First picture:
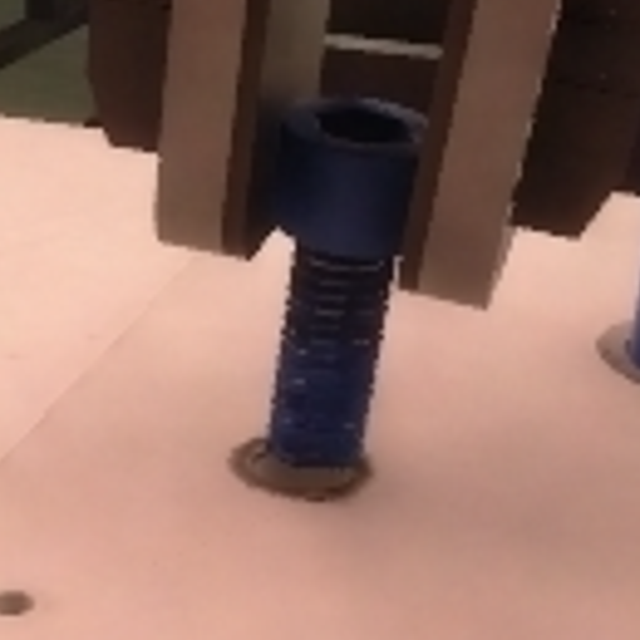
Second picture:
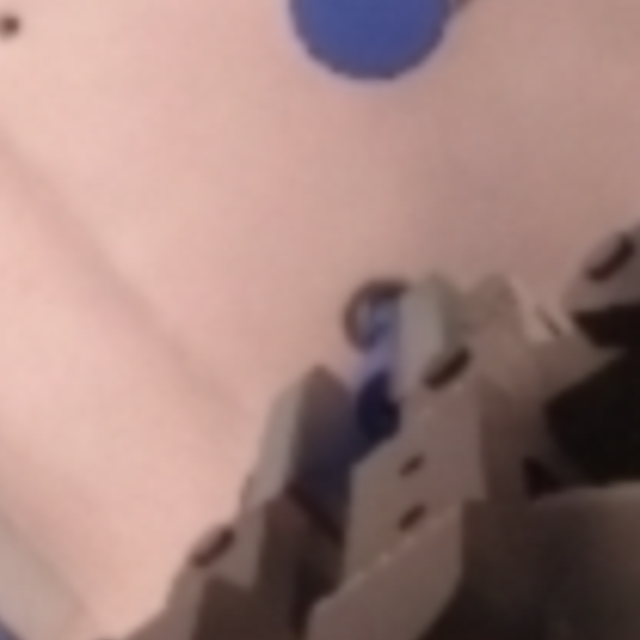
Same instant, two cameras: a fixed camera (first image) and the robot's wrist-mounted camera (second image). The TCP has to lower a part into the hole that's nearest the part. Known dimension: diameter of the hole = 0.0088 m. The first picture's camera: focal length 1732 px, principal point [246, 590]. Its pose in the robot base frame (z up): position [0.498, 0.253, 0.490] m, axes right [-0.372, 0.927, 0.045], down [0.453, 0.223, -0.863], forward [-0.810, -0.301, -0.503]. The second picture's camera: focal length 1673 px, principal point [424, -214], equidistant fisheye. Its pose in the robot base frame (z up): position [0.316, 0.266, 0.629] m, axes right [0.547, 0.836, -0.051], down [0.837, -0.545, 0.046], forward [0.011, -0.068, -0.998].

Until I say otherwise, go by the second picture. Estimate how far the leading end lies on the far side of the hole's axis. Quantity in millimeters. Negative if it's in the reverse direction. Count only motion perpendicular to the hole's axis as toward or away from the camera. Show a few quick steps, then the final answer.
The second picture: leading end at [398, 325], hole at [392, 321]
The first picture: leading end at [313, 449], hole at [304, 465]
Let g be the gap along the axis, d the offset away from the second picture's camera, and s the offset to the right in the second picture
s ≈ 0.8 mm
In the second picture it looks 0.3 mm out along the axis: 0.37 g + 0.93 d = 0.3
In the first picture it looks 1.4 mm out along the axis: 0.9 g - 0.21 d - 0.39 s = 1.4
Solving: g = 1.8 mm, d = -0.4 mm
Answer: -0.4

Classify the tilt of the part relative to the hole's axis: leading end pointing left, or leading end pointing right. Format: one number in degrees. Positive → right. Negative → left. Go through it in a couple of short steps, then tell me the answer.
Leading end at [398, 325]
10 mm back along its center line: [402, 353]
If it were straight, that would be at [392, 354]
The difference has a component of 9.0 px right
At about 8.23 px/mm, that's 9.0 / 8.23 = 1.1 mm
Its rear end leans asin(1.1 / 10) = 6° that way, so its leading end points left
Answer: -6
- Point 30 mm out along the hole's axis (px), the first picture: [328, 108]
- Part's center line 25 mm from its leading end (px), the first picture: [359, 164]
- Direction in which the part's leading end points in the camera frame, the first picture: [-0.11, 0.81, 0.58]
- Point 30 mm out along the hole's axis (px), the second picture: [374, 415]
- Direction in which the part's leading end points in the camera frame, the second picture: [-0.06, -0.04, 1.00]
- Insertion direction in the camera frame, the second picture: [0.05, -0.05, 1.00]
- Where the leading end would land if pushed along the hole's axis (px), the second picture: [399, 320]
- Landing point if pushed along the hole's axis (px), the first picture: [312, 469]
